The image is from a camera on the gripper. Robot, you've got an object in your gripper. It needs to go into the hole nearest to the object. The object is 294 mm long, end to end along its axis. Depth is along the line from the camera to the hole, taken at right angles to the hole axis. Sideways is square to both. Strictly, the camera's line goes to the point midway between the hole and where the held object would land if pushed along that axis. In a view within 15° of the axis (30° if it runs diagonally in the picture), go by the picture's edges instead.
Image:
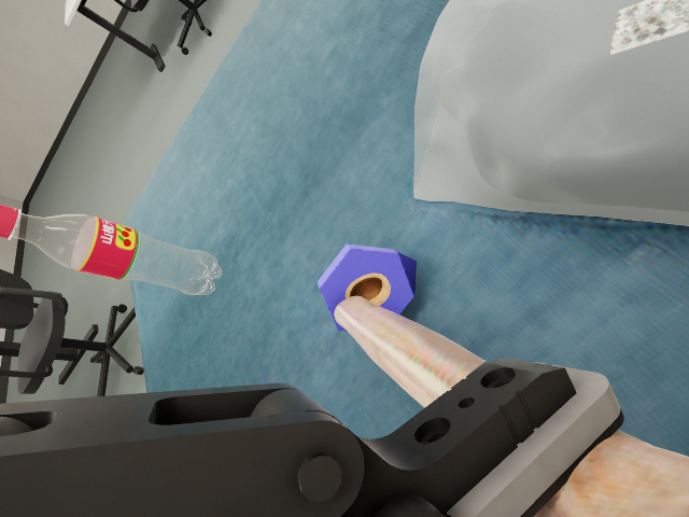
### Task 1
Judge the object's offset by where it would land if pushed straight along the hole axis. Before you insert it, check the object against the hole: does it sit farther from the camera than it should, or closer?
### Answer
Farther

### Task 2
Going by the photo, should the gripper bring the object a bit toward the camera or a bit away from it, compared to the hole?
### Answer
A bit toward the camera, 4.1 mm.

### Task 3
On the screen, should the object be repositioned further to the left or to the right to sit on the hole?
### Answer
It should be repositioned further to the right.

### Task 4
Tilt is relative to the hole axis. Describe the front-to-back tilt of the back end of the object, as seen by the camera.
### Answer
Leaning toward the camera

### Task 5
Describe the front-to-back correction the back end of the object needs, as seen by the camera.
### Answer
Leaning away from the camera

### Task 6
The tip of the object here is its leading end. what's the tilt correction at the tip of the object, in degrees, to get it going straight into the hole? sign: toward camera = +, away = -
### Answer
+12°
